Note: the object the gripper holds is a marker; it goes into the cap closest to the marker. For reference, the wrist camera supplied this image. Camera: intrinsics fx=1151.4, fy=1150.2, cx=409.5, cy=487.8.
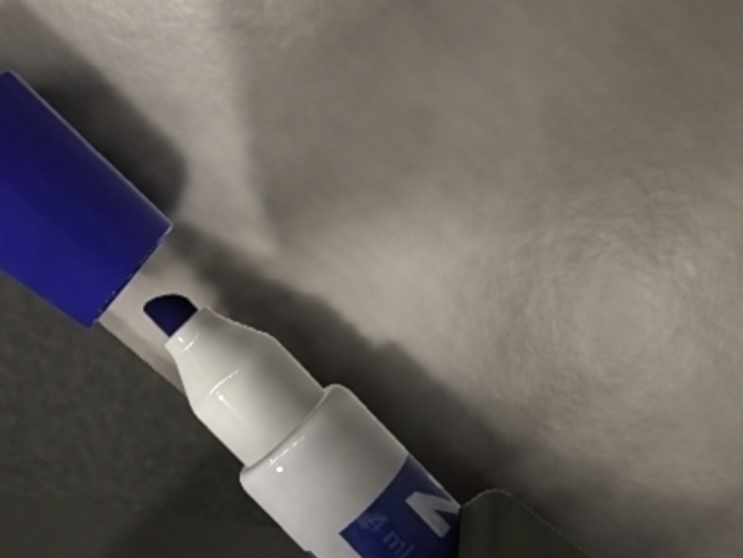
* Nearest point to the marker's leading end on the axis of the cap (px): (153, 295)
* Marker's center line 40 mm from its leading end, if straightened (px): (410, 508)

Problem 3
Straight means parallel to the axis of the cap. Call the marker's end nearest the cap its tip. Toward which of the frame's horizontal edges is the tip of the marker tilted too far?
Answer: Toward the top edge
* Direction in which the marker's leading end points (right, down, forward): [-0.68, -0.71, -0.21]
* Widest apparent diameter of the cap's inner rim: 118 px
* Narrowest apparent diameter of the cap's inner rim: 3 px
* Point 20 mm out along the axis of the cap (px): (268, 387)

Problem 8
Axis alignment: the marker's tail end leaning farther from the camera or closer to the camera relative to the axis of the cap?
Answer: Closer

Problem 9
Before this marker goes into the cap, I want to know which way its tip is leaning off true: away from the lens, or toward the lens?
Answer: Away from the lens
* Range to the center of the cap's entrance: 13.7 cm
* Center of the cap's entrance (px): (131, 276)
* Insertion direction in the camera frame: [-0.75, -0.61, -0.27]
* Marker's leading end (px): (150, 298)
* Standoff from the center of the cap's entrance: 3.2 mm
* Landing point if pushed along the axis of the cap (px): (128, 280)
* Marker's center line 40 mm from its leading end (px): (386, 540)
